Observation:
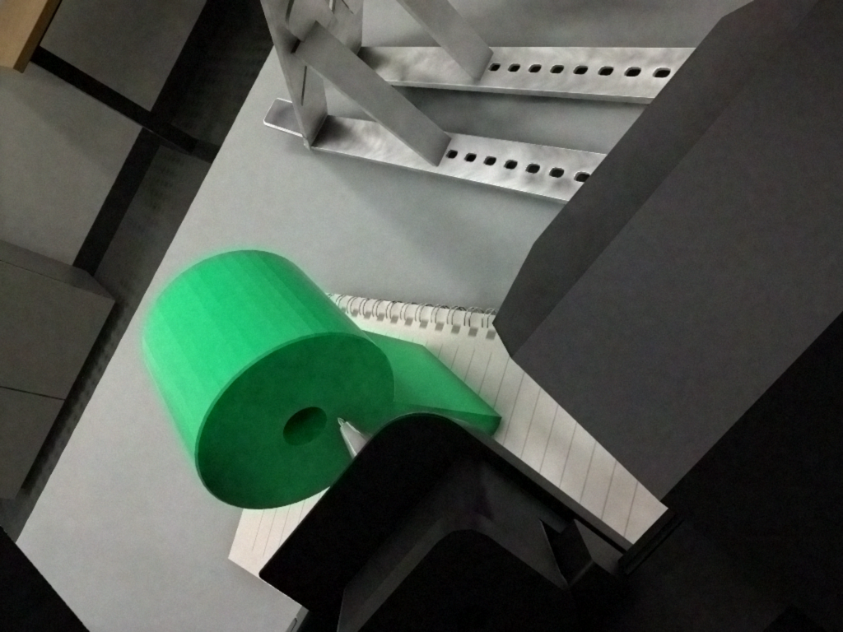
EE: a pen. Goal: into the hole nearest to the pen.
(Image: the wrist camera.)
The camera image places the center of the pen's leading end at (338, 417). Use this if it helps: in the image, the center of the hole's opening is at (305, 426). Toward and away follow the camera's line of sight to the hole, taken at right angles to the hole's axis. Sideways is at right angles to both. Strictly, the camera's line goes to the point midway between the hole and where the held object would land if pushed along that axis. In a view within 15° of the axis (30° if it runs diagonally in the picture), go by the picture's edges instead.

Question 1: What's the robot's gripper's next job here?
Swing the pen's tail end 2° left and 16° closer to the camera, pivoting on its leading end. Move the pen 7.9 mm left. Then push it straight in.
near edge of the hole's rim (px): (295, 413)
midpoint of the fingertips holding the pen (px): (405, 499)
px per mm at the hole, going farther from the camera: 2.6
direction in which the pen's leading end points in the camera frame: [-0.65, -0.62, 0.44]
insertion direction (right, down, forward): [-0.56, -0.48, 0.68]
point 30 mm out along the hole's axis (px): (362, 506)
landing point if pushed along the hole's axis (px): (330, 407)
